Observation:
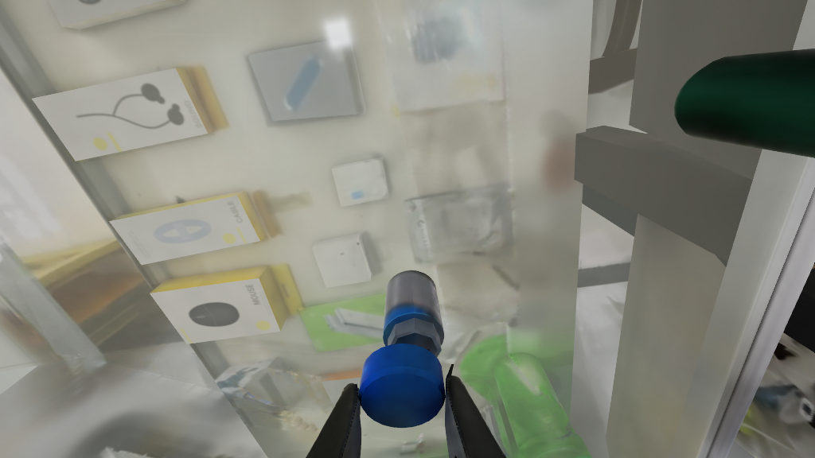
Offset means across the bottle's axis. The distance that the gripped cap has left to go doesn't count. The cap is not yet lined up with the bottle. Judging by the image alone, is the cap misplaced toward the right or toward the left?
Toward the left
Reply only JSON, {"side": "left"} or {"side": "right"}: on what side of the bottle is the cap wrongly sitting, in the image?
{"side": "left"}
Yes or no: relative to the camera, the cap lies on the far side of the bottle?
No
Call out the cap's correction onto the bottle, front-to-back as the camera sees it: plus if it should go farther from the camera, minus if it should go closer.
+8 mm
